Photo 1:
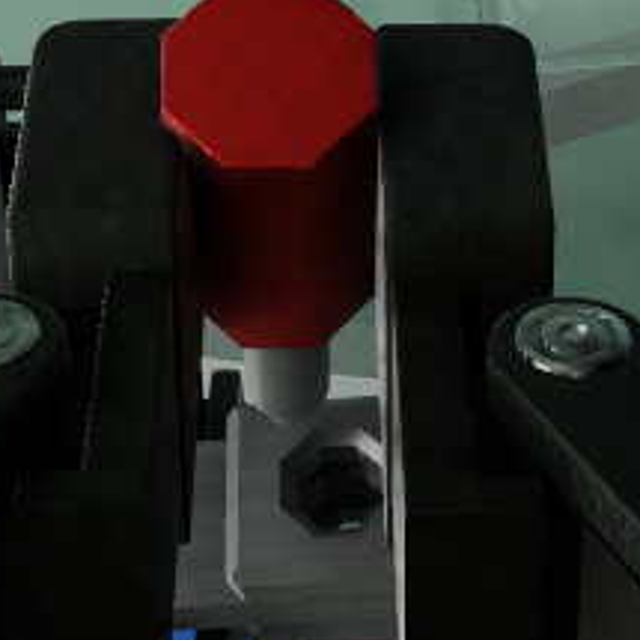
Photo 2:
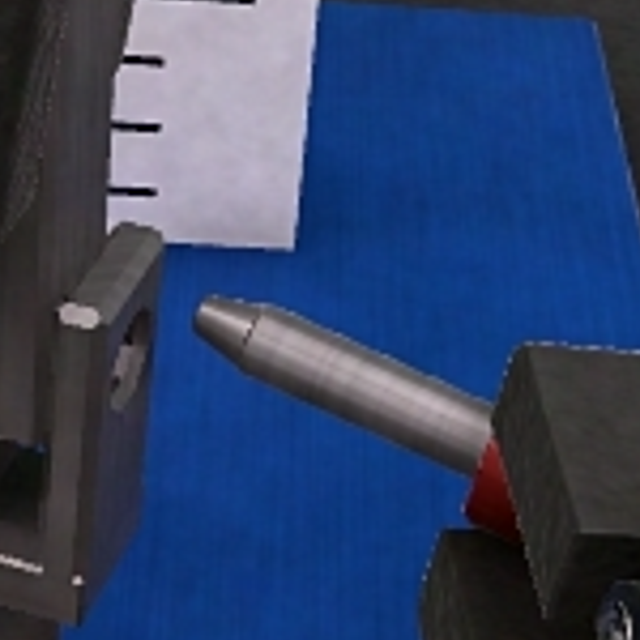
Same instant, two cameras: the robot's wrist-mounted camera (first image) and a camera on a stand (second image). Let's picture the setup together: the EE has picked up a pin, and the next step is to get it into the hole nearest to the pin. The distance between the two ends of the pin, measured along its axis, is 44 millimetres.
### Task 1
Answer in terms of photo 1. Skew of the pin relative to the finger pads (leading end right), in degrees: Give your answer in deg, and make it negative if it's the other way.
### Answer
0.1
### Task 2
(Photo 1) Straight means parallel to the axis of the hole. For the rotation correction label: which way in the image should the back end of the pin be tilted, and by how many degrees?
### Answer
Left, 5.0°
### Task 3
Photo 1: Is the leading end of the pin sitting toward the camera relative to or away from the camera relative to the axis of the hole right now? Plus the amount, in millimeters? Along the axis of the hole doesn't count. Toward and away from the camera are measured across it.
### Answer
4.1 mm away
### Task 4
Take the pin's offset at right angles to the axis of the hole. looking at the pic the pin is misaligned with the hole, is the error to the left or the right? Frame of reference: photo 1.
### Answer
to the left
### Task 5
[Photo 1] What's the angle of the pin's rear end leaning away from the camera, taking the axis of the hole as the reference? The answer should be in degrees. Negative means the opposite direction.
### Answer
-7.4
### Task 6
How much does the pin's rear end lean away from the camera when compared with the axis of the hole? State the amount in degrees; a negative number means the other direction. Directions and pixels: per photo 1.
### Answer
-7.4
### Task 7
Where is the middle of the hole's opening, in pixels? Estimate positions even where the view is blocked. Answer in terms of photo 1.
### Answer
[336, 481]
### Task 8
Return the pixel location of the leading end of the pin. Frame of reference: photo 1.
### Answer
[289, 405]
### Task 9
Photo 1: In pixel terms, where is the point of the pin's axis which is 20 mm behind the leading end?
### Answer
[281, 275]
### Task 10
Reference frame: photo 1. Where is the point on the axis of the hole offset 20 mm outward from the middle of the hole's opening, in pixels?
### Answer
[291, 327]
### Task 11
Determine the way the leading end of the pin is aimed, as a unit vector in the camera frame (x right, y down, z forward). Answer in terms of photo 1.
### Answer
[0.04, 0.55, 0.84]
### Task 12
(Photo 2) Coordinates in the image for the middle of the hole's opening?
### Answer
[129, 357]
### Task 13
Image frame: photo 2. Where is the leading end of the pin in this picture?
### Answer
[199, 312]
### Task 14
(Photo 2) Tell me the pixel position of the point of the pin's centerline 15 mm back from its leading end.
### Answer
[402, 405]
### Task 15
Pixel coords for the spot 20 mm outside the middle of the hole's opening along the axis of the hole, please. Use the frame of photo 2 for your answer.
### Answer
[420, 439]
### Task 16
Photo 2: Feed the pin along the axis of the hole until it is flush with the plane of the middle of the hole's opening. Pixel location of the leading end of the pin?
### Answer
[151, 299]
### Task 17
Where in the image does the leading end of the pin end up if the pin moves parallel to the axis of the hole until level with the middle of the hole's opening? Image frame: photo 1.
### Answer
[297, 429]
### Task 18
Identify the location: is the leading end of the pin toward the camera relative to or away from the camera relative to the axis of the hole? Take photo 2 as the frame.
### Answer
Away
